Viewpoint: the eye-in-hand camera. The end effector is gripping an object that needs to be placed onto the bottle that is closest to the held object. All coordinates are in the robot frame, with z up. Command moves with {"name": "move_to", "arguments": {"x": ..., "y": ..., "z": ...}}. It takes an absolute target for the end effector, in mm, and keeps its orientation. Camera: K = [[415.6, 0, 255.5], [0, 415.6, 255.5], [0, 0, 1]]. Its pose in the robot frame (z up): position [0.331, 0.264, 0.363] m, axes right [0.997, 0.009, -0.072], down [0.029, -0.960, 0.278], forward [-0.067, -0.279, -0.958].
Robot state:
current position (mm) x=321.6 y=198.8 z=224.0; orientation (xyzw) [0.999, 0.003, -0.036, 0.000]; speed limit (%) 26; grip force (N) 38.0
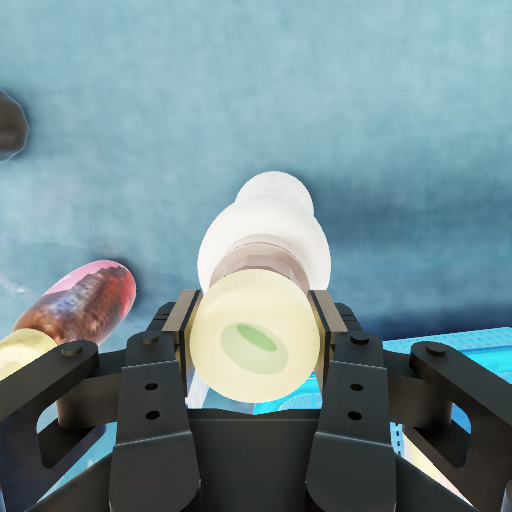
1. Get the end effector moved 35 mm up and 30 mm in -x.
{"name": "move_to", "arguments": {"x": 291.6, "y": 198.8, "z": 259.0}}
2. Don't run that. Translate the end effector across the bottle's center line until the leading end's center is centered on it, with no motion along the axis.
{"name": "move_to", "arguments": {"x": 321.4, "y": 198.7, "z": 224.0}}
